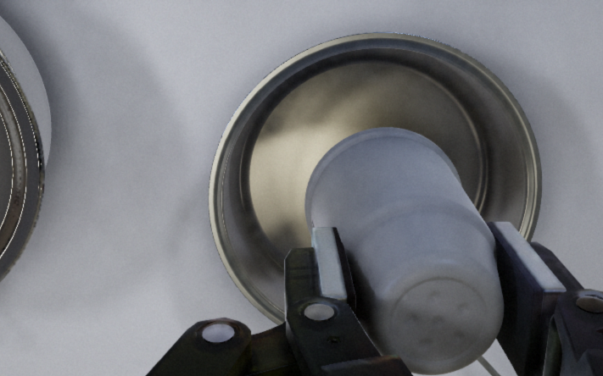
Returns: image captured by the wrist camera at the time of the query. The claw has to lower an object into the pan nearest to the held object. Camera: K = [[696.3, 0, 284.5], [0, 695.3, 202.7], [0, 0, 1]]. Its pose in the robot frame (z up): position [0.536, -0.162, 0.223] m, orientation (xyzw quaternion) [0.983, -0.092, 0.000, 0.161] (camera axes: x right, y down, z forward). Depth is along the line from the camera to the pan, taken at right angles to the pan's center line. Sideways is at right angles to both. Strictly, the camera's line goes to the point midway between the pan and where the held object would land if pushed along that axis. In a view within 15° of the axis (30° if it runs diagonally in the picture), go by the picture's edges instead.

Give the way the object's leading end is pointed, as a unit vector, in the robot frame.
[0.01, 0.02, -1.00]
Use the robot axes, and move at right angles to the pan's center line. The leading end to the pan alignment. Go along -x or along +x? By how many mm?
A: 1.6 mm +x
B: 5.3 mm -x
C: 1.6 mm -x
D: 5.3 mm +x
C
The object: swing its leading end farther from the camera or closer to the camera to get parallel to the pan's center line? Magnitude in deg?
1 deg farther
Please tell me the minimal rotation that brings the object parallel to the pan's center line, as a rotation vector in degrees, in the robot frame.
[-1, 0, 0]
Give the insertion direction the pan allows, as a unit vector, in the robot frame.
[0.00, 0.00, -1.00]
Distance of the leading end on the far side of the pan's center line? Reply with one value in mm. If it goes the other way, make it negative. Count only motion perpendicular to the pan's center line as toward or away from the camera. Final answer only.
-0.3
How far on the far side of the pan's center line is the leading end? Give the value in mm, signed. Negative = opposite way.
-0.3
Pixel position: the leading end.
(381, 201)
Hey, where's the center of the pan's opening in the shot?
(375, 203)
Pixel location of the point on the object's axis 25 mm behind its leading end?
(396, 234)
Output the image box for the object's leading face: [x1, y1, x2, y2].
[304, 126, 458, 271]
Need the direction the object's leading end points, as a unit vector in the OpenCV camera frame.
[-0.03, -0.34, 0.94]
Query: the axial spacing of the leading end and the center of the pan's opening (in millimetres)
1.9
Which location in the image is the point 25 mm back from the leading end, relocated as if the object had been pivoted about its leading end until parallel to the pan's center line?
(397, 231)
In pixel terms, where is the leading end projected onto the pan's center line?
(376, 205)
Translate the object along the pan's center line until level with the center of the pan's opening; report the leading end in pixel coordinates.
(380, 199)
